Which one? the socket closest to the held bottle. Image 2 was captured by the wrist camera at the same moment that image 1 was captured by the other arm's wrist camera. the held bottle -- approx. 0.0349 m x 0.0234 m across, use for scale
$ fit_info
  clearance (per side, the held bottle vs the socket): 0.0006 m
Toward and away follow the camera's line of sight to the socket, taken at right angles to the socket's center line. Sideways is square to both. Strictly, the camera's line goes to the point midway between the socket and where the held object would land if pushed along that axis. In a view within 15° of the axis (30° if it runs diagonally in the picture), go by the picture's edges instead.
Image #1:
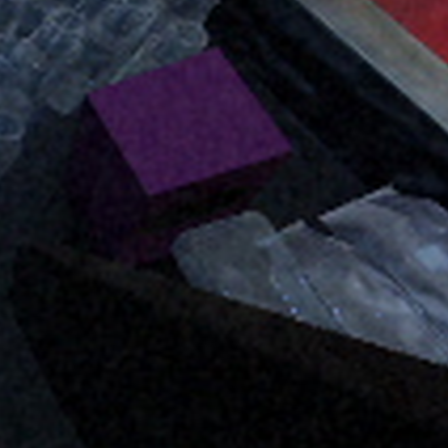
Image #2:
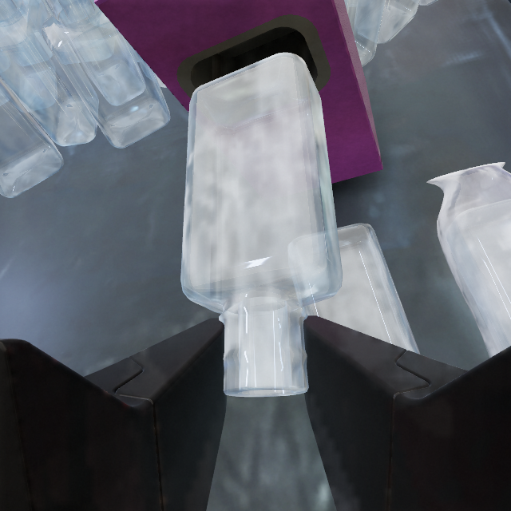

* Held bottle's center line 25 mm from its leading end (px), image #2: (257, 167)
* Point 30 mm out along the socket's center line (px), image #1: (235, 274)
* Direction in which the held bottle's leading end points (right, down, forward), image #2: [-0.03, -0.91, 0.41]

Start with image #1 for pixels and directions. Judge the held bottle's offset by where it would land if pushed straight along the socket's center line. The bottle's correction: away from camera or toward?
Away from the camera.

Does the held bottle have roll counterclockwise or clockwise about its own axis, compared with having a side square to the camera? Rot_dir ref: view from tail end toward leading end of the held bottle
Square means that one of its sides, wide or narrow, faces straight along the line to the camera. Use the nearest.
Clockwise
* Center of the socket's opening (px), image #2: (254, 77)

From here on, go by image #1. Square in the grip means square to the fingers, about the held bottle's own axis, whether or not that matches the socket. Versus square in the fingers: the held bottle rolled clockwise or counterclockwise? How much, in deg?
Counterclockwise, 25°
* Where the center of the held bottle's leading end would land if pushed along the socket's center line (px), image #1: (198, 206)
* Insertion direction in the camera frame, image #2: [-0.04, -0.91, 0.41]
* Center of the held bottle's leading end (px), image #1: (213, 228)

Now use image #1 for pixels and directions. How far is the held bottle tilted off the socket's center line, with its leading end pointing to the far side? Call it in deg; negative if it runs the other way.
1
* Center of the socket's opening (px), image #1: (194, 210)
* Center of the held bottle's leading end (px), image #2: (255, 95)
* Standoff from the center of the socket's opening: 10.5 mm
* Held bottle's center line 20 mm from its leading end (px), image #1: (240, 272)
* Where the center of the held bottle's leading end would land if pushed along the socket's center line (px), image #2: (253, 68)
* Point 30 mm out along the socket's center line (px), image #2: (258, 157)
